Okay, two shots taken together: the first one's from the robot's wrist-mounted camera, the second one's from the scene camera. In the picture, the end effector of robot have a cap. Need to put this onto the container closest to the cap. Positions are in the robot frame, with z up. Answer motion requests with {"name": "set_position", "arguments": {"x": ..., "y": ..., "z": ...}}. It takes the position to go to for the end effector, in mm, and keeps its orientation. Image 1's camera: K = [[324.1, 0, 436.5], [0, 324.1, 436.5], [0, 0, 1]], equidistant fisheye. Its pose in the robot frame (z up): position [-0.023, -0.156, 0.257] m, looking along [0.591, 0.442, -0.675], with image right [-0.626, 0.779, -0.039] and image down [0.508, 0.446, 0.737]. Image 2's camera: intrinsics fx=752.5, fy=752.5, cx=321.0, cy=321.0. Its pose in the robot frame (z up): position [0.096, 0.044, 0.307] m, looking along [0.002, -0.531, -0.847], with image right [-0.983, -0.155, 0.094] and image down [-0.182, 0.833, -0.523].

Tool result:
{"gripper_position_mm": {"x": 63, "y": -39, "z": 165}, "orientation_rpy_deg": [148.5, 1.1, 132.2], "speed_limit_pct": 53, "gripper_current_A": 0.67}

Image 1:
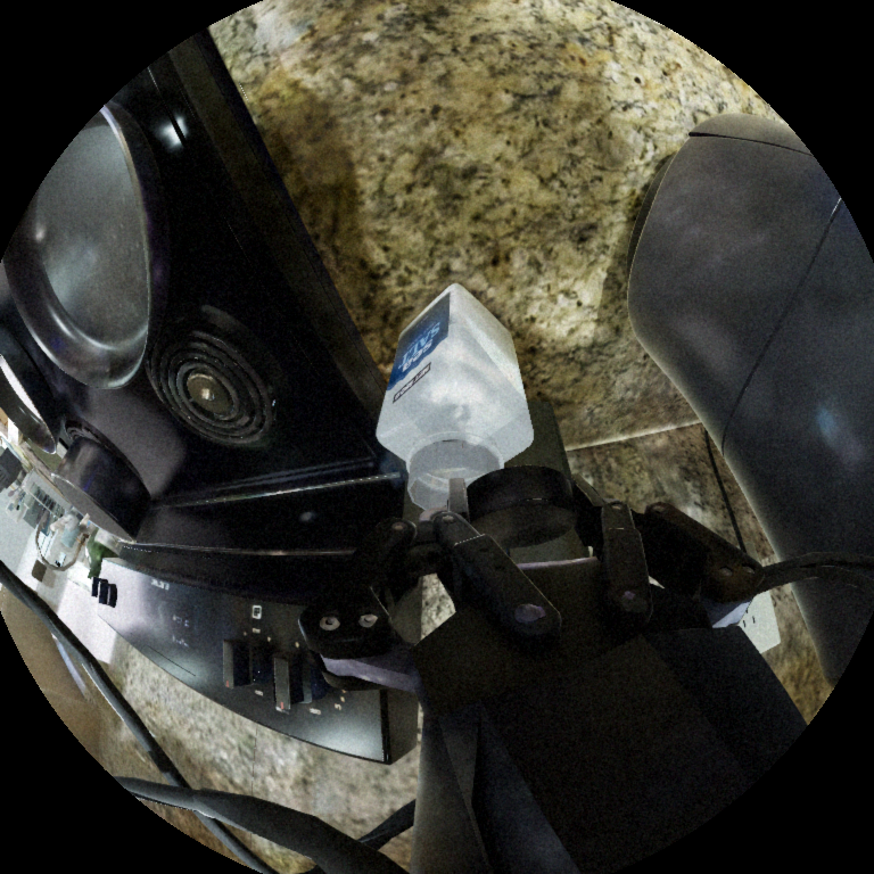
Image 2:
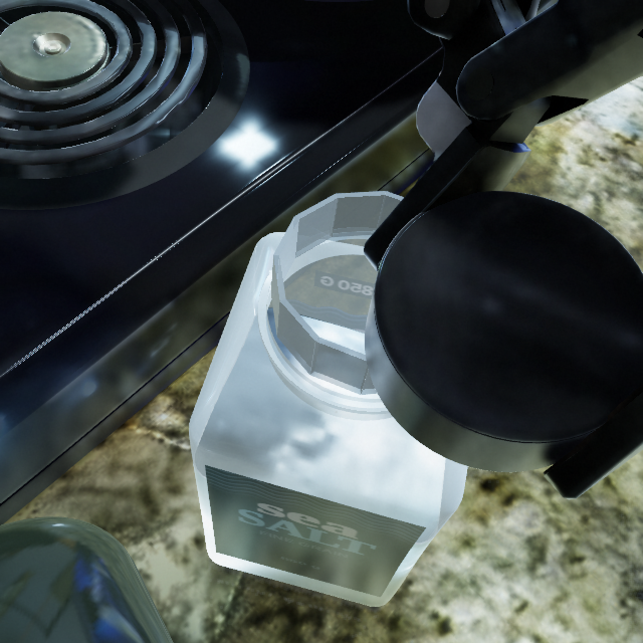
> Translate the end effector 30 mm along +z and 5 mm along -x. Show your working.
Now at {"x": 63, "y": -39, "z": 165}
Move by {"x": -5, "y": 0, "z": 30}
x: 63 - 5 = 58
y: -39 + 0 = -39
z: 165 + 30 = 195
Answer: {"name": "set_position", "arguments": {"x": 58, "y": -39, "z": 195}}
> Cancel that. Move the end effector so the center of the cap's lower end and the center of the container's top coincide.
{"name": "set_position", "arguments": {"x": 89, "y": -58, "z": 160}}
